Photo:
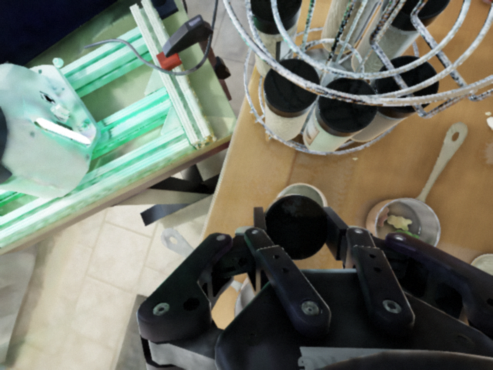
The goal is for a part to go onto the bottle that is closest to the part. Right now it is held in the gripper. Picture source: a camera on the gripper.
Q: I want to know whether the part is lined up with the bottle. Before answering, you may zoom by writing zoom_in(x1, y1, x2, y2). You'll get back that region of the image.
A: zoom_in(240, 150, 350, 260)
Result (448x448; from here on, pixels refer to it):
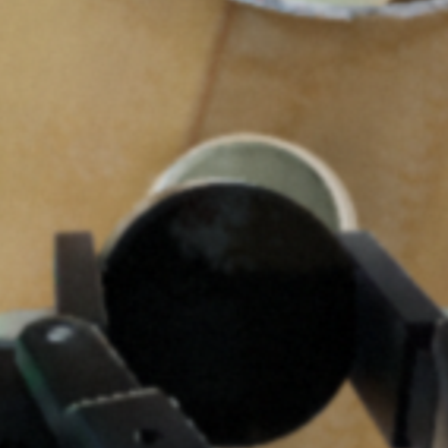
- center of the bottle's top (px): (248, 232)
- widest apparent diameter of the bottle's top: 176 px
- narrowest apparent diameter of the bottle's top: 170 px
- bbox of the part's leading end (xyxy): [88, 178, 338, 428]
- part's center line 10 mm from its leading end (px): (225, 314)
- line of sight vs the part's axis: 15.4°
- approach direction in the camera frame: [0.11, 0.06, 0.99]

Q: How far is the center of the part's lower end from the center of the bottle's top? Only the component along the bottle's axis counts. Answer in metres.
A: Hard to tell when looking along the axis: roughly 0.0330 to 0.0550 m. A side view would settle it.
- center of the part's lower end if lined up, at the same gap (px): (274, 239)

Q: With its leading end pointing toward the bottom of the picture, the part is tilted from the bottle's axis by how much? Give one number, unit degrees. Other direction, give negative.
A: -3.9

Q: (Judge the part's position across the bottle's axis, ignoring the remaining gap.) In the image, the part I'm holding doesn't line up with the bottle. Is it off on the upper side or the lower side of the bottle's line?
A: lower

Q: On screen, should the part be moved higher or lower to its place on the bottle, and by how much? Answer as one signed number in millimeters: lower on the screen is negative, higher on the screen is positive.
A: +11.4 mm

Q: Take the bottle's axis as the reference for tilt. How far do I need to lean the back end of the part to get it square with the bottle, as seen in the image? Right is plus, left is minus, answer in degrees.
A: -6.3°

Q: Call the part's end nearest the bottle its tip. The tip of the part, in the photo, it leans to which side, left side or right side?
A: left
